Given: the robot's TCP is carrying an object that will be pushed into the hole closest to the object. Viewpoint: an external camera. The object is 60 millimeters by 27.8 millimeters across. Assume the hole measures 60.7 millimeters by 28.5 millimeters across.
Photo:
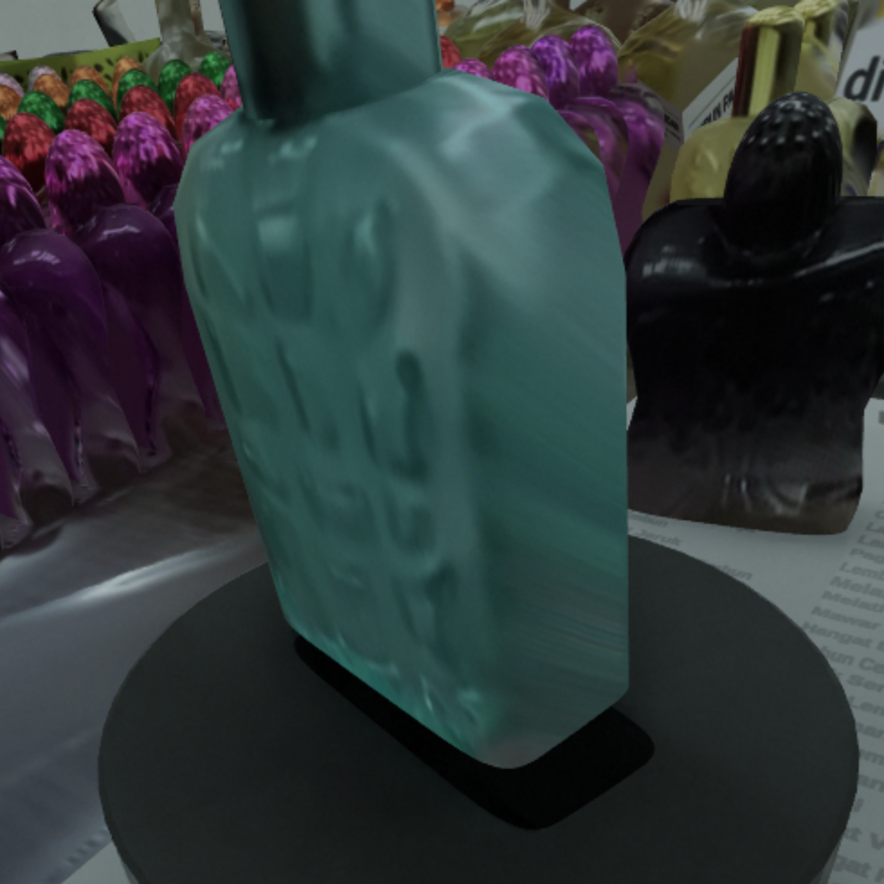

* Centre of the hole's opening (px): (456, 688)
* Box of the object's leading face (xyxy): [273, 551, 645, 791]
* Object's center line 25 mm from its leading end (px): (415, 514)
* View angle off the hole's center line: 51°
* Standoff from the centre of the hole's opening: 2.9 mm
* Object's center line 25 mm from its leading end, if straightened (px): (431, 510)
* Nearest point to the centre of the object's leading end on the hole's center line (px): (455, 674)
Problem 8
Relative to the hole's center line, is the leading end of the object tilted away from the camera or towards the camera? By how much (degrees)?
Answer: 2° away
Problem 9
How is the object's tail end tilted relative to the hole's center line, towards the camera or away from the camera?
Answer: Towards
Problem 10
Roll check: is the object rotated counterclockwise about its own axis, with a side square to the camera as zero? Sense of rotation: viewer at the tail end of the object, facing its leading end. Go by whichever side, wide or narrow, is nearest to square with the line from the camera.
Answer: Yes
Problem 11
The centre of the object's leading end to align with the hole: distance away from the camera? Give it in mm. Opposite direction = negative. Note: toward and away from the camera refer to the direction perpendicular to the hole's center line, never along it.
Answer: -6.3
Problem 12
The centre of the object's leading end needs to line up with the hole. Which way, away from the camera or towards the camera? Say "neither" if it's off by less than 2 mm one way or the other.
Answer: Towards
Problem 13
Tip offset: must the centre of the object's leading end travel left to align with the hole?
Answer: No
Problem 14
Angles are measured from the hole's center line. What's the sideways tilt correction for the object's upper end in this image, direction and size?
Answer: Right, 5°
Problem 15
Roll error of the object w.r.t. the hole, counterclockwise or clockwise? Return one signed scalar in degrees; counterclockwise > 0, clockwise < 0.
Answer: 0
